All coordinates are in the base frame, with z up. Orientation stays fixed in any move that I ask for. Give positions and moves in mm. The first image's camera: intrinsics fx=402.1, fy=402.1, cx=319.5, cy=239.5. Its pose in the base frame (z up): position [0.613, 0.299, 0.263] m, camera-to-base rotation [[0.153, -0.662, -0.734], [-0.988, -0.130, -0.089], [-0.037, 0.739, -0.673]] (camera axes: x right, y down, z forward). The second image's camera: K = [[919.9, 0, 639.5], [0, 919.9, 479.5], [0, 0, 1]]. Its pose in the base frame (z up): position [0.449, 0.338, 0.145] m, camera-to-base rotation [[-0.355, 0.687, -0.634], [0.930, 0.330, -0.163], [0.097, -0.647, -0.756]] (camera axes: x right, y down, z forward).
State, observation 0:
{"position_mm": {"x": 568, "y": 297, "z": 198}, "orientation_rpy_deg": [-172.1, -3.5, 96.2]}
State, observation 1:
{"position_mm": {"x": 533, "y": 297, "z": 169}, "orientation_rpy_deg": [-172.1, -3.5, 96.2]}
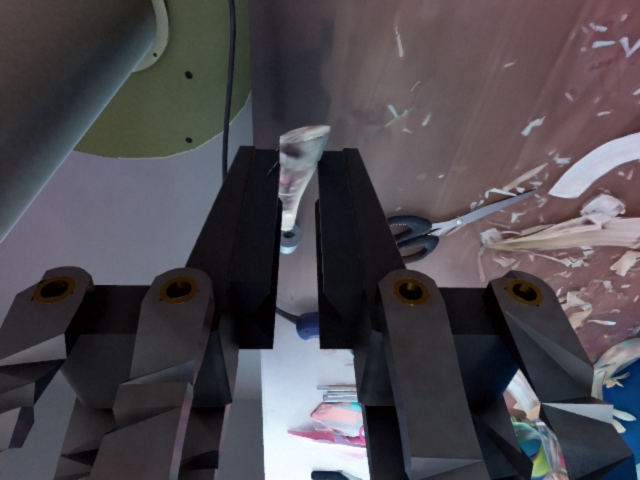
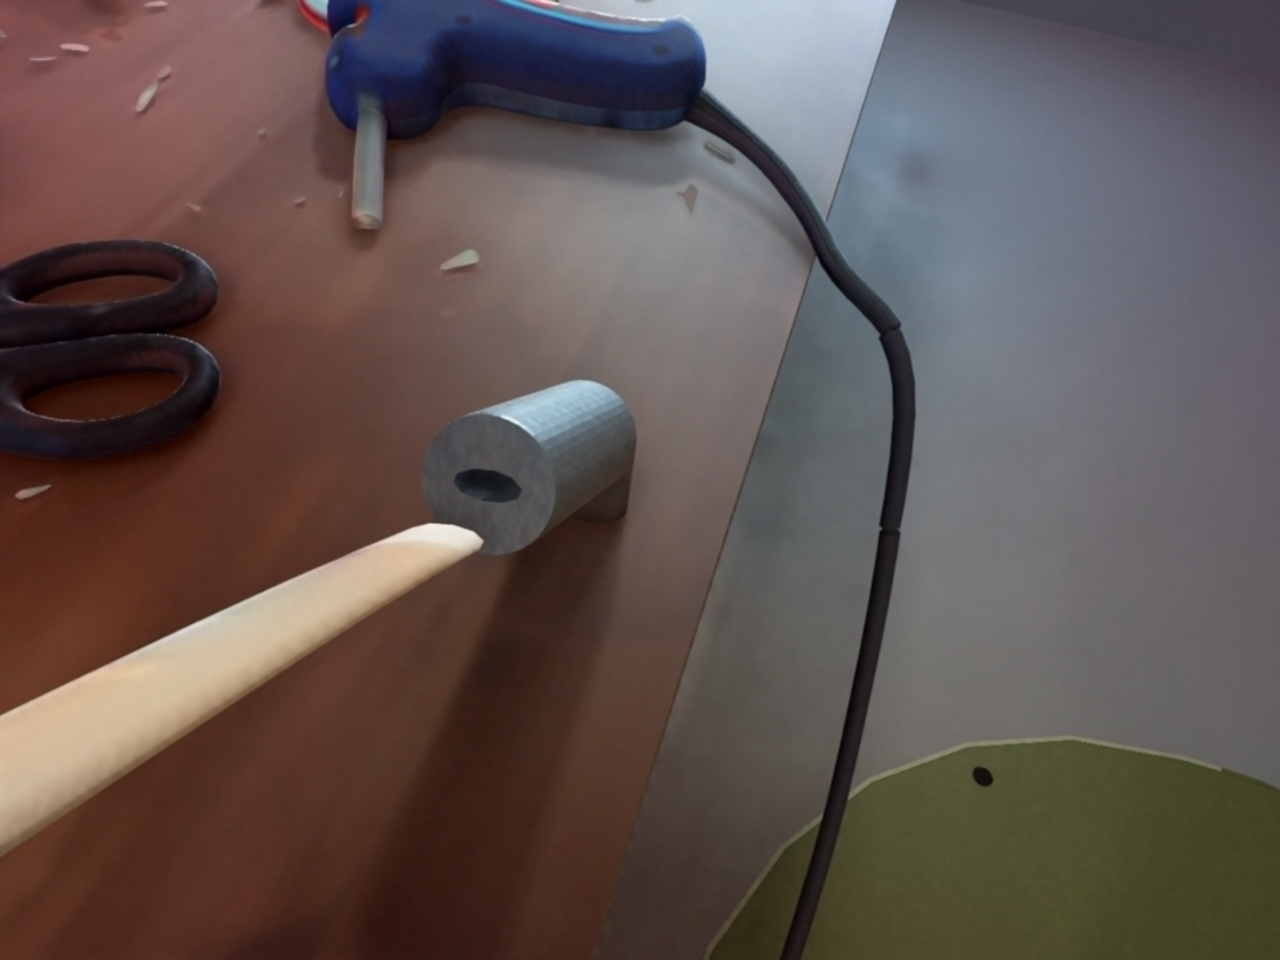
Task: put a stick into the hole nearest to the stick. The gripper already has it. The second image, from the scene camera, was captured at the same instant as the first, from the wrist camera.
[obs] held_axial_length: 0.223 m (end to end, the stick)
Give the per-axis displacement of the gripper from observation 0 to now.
{"x": -35, "y": 0, "z": -29}
